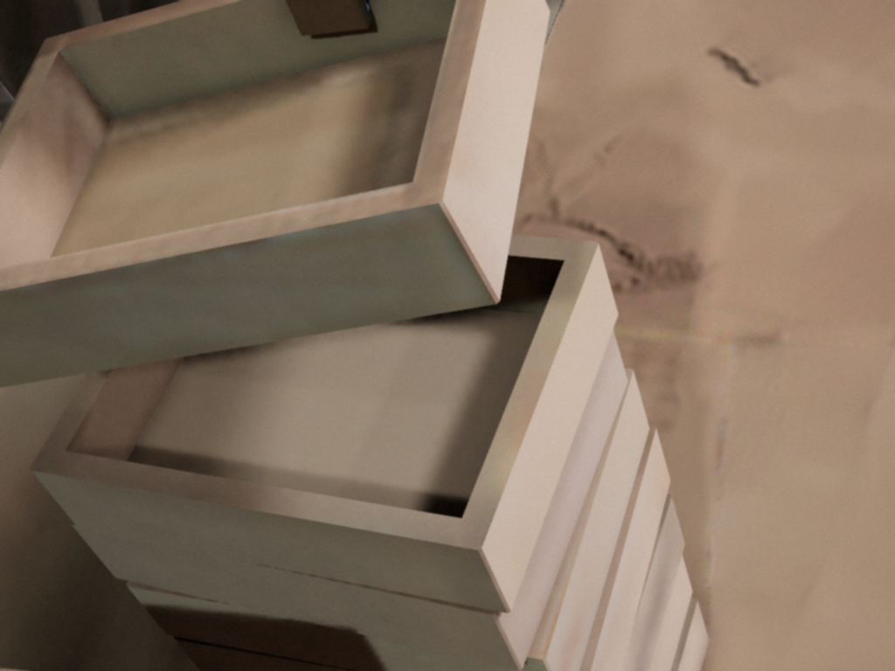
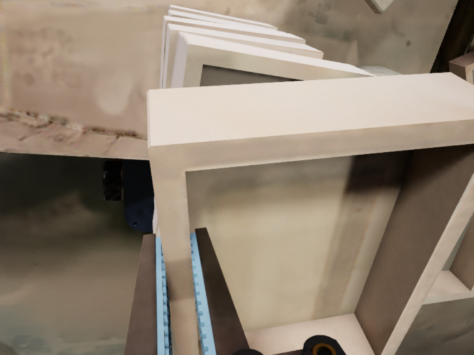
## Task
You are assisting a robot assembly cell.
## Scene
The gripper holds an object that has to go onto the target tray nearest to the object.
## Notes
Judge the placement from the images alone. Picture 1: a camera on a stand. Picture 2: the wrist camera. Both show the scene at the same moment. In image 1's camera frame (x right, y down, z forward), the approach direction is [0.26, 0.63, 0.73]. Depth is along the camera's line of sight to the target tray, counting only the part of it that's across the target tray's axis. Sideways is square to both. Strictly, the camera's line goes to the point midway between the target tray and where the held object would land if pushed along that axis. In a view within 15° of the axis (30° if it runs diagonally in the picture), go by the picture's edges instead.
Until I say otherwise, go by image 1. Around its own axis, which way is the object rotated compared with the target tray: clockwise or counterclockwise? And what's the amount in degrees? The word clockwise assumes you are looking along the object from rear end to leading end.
Counterclockwise, 12°
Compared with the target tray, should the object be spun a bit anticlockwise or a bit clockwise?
clockwise
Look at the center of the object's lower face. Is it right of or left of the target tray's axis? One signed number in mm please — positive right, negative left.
11.9
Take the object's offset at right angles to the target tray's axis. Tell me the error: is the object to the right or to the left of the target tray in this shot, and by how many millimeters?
To the right, 11.9 millimeters
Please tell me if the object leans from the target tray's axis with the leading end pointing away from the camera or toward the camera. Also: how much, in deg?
Toward, 5°
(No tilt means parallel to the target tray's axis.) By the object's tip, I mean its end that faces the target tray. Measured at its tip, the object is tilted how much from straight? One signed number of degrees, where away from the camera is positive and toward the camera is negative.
-5°
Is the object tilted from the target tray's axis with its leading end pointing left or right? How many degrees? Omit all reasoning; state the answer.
Right, 6°
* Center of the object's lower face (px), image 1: [272, 199]
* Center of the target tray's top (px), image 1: [313, 356]
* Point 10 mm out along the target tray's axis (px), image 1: [304, 338]
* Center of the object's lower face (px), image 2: [287, 234]
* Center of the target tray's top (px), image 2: [260, 184]
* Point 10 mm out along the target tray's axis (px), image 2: [264, 191]
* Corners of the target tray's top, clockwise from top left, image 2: [187, 42], [380, 76], [307, 276], [156, 277]
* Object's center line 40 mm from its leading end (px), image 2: [313, 297]
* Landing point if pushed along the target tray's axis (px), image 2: [252, 172]
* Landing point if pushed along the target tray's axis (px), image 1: [343, 341]
